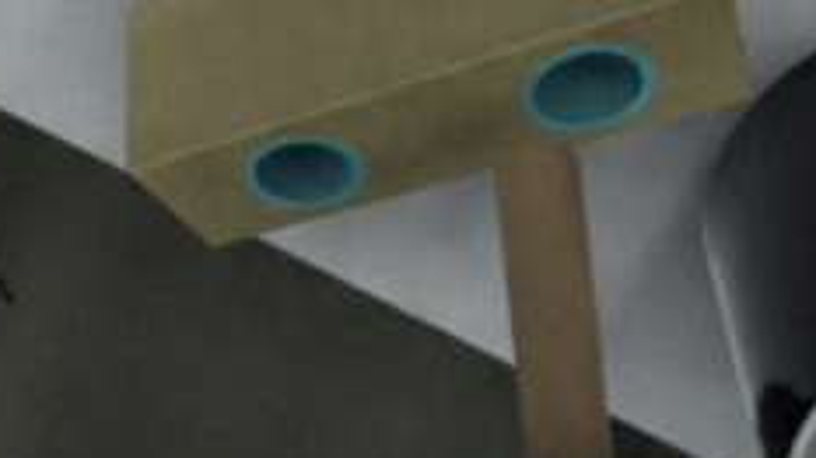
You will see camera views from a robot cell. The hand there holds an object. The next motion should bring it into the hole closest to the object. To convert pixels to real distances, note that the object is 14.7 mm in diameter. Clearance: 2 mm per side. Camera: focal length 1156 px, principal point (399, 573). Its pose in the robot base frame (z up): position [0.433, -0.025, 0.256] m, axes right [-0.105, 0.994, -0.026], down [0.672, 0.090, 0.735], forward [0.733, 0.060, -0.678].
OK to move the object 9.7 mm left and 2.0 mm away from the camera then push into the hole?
Not yet. That move goes the wrong way. Tilt the object's rear end 7° away from the camera, pivoting on its leading end. Move the object 9.7 mm right and 2.0 mm away from the camera. Then guide it straight in.
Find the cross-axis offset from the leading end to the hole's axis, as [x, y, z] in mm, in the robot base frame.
[-1.3, 9.8, -0.7]
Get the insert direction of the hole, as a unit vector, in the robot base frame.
[-0.46, -0.12, -0.88]
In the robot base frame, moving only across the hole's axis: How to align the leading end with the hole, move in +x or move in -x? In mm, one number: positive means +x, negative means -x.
-1.3
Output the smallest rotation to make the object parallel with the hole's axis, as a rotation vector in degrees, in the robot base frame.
[-1, 7, 0]
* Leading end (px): (537, 171)
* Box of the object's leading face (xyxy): [493, 139, 581, 201]
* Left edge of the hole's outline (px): (532, 99)
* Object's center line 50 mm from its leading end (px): (566, 432)
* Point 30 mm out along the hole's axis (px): (604, 245)
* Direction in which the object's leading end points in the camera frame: [-0.04, -0.92, 0.38]
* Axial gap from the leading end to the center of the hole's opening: 15.5 mm
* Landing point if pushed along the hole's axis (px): (529, 92)
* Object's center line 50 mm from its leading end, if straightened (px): (563, 450)
